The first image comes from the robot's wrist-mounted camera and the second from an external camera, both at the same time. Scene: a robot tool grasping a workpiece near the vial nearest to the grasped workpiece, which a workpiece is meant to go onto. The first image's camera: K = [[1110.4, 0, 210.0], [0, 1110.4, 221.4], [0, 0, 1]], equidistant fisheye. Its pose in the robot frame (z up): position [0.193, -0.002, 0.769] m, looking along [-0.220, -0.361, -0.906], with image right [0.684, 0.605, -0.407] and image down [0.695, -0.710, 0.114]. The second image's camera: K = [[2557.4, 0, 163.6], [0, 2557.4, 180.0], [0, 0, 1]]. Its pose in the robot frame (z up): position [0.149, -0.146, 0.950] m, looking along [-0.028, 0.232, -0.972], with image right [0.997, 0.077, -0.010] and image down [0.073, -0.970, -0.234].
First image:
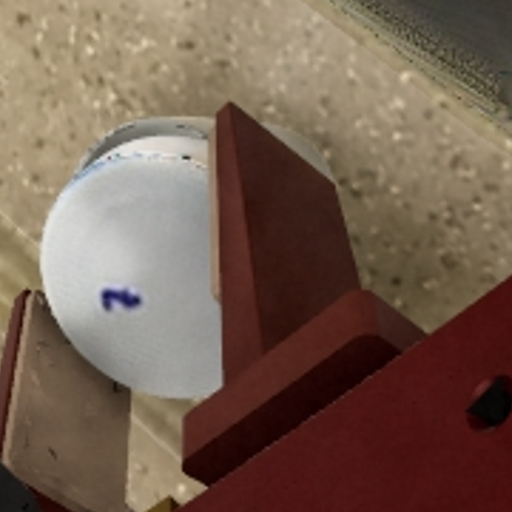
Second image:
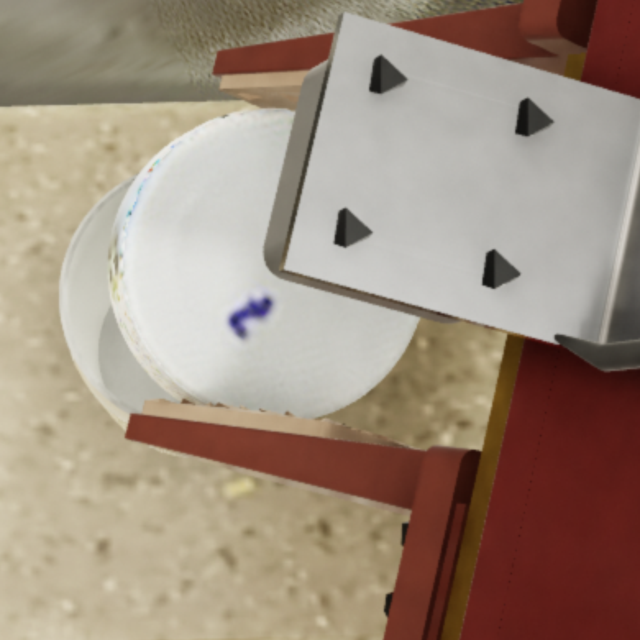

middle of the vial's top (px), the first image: [157, 229]
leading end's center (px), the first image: [179, 259]
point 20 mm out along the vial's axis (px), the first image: [100, 244]
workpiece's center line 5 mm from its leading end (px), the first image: [169, 270]
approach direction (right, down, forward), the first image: [0.41, -0.11, 0.91]
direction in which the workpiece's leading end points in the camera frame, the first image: [0.30, -0.33, 0.89]
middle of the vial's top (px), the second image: [197, 294]
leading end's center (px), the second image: [259, 270]
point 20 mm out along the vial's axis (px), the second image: [197, 265]
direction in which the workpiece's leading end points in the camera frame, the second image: [-0.20, 0.12, 0.97]
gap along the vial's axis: 7.5 mm
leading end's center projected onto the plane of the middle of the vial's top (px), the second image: [258, 280]
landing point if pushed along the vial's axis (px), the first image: [198, 253]
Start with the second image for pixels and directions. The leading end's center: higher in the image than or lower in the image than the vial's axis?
higher
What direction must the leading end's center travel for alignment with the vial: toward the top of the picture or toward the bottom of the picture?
down
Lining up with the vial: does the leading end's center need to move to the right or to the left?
left
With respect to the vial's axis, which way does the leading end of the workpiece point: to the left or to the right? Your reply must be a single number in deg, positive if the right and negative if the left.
-12
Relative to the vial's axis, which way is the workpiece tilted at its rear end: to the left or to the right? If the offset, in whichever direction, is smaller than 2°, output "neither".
right
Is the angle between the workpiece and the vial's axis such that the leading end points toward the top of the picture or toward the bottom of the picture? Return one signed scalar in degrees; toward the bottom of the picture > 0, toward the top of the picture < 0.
-6
